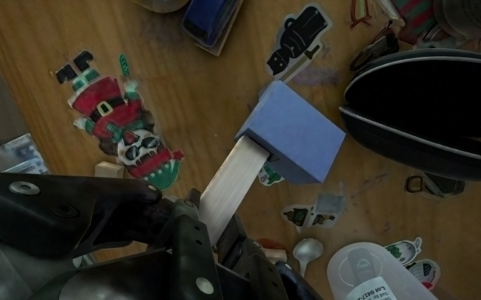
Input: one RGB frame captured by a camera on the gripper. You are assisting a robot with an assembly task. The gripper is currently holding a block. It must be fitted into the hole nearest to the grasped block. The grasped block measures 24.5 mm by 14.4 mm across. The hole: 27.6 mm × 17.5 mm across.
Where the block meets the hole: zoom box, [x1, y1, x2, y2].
[180, 110, 320, 250]
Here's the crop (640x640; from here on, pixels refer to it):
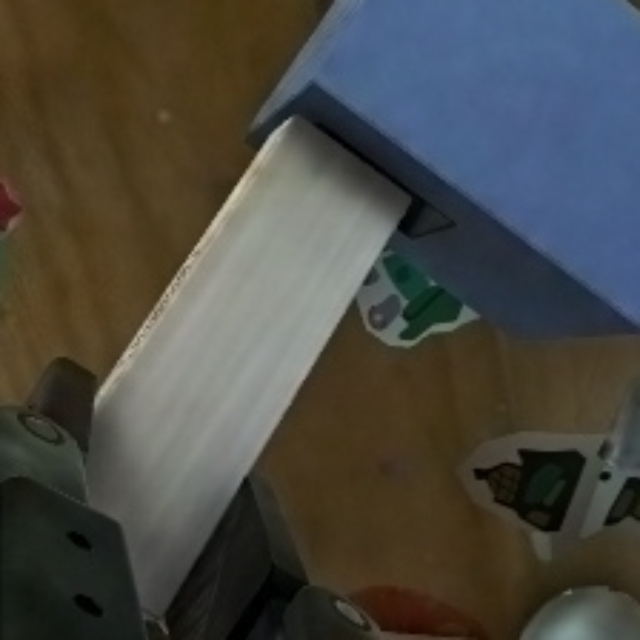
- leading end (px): (341, 163)
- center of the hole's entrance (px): (368, 184)
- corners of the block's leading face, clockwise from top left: (272, 131), (296, 110), (415, 197), (382, 211)
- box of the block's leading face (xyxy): [272, 110, 415, 211]
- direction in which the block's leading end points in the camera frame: [0.52, -0.79, 0.31]
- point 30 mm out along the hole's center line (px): (279, 327)
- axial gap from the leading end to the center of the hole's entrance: 1.3 mm
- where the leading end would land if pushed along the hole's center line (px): (345, 157)
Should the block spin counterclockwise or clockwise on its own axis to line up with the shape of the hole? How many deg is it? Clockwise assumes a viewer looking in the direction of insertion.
1° clockwise
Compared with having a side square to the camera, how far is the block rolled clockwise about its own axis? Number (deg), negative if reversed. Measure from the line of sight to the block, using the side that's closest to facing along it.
10
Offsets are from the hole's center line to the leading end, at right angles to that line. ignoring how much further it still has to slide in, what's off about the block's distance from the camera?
it's too close
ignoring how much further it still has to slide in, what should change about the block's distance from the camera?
make it farther
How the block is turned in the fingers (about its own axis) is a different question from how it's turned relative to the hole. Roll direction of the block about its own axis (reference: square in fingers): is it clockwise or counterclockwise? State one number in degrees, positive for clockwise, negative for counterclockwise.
-2
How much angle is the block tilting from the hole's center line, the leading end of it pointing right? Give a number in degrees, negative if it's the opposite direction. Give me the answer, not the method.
0
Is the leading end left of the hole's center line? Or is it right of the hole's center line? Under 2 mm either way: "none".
left
